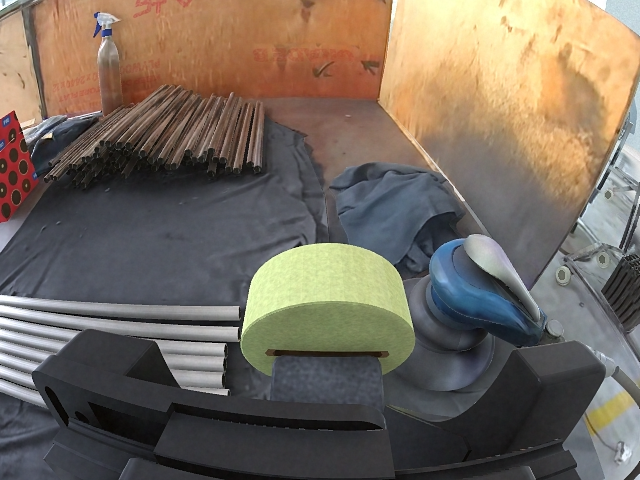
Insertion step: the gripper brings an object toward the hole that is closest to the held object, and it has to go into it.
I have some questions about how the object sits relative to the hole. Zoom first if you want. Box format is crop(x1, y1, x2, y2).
crop(230, 290, 420, 480)
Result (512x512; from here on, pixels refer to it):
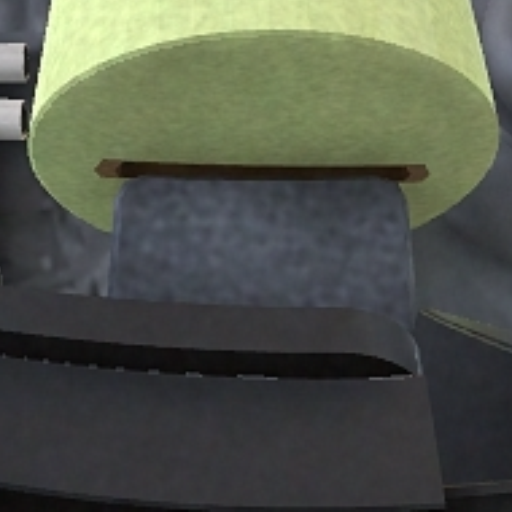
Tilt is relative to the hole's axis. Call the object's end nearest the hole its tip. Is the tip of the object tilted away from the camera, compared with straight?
No
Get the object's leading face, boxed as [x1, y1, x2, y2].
[128, 170, 393, 180]
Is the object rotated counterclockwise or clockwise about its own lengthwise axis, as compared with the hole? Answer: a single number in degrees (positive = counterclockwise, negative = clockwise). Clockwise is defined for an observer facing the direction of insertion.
3
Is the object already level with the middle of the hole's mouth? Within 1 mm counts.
yes
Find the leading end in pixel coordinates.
(261, 176)
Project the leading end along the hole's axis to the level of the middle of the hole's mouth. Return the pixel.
(261, 174)
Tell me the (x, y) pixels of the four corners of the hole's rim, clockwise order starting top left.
(114, 160), (415, 165), (408, 181), (116, 177)
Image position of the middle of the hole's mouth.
(264, 174)
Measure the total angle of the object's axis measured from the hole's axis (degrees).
7 degrees
